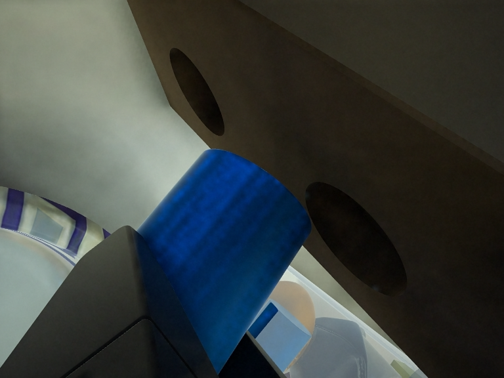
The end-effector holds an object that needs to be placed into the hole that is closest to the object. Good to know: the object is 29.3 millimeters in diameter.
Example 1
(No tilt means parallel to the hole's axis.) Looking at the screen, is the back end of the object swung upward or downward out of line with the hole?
downward
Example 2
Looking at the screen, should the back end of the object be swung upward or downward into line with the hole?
upward
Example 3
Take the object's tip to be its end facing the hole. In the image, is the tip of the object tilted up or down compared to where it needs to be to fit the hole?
up
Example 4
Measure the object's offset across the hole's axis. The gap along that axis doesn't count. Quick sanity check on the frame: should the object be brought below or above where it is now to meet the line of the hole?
Below
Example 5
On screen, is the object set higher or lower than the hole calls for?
higher
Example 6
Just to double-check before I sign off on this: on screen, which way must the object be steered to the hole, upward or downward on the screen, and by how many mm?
Downward, 20.4 mm
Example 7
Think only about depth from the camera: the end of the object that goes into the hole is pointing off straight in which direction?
Away from the camera
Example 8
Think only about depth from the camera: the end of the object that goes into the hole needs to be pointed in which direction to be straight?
Toward the camera
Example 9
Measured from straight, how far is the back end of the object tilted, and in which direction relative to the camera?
3°, toward the camera
